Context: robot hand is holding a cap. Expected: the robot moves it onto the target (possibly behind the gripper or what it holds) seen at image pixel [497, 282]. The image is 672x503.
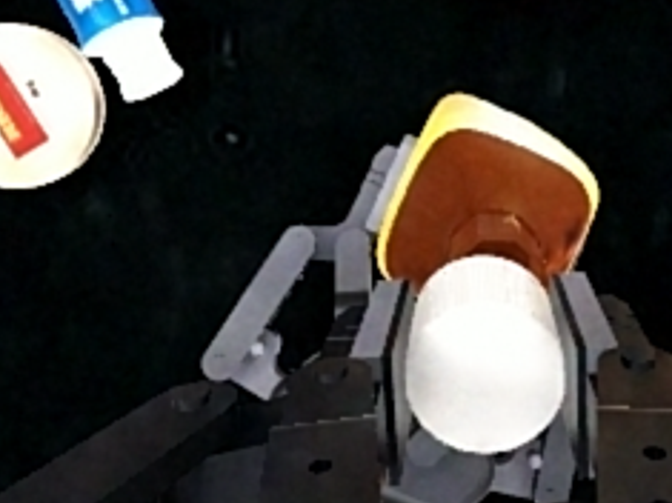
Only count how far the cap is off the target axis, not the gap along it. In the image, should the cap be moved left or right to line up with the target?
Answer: Right
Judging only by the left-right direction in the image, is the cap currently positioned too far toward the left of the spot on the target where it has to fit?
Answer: Yes
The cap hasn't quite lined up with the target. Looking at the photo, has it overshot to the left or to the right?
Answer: It has overshot to the left.
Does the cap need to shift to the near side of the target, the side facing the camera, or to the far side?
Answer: near
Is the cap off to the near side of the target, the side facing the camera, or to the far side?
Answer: far
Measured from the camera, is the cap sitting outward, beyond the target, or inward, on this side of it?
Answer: Outward
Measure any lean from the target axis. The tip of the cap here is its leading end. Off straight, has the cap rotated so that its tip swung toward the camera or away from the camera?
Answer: Toward the camera
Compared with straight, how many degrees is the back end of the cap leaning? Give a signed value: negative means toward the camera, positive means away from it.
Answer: +4°
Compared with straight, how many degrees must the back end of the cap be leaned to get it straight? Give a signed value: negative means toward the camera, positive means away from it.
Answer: -4°
